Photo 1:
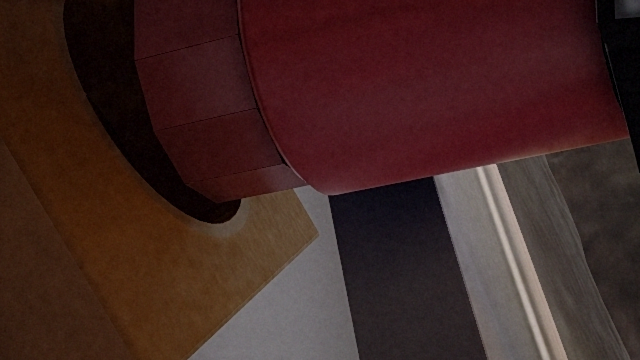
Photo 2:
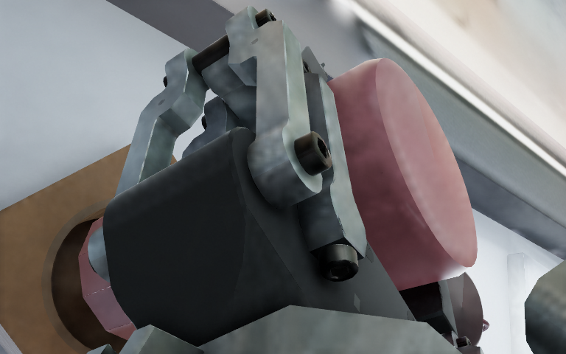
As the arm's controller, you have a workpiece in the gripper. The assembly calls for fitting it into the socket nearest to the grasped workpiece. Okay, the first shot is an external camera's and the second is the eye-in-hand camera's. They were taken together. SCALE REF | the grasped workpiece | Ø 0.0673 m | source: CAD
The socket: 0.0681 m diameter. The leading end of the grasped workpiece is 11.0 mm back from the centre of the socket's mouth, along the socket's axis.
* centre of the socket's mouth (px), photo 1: [159, 100]
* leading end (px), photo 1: [198, 79]
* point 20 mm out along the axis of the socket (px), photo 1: [225, 58]
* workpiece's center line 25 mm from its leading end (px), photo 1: [292, 57]
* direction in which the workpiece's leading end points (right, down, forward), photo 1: [-0.93, 0.18, 0.33]
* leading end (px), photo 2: [143, 271]
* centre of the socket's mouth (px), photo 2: [133, 276]
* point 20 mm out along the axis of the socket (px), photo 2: [151, 271]
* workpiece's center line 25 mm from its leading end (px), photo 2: [182, 256]
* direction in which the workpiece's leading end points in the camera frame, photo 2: [-0.79, 0.35, 0.51]
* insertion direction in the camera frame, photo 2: [-0.61, 0.27, 0.74]
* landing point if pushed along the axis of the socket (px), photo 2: [134, 274]
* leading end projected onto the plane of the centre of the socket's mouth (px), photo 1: [162, 102]

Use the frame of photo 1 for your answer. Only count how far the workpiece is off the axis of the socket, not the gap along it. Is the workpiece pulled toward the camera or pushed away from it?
pushed

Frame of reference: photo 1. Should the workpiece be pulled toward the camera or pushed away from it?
pulled

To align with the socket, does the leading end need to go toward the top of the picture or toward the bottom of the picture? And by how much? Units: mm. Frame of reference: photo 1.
up, 0.8 mm

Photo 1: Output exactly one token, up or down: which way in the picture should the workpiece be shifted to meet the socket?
up

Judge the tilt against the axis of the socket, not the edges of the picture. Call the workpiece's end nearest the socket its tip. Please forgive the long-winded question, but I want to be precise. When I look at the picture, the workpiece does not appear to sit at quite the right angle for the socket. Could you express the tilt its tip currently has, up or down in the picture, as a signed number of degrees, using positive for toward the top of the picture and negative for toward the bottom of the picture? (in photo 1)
+17°

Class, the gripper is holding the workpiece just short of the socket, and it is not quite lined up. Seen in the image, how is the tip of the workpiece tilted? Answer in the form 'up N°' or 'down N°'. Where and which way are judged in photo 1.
up 17°

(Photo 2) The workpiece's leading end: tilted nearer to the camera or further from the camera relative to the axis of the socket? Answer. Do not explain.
nearer

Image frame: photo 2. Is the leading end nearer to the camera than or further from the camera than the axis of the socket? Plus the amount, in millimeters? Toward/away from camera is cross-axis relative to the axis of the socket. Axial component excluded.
further, 0.4 mm
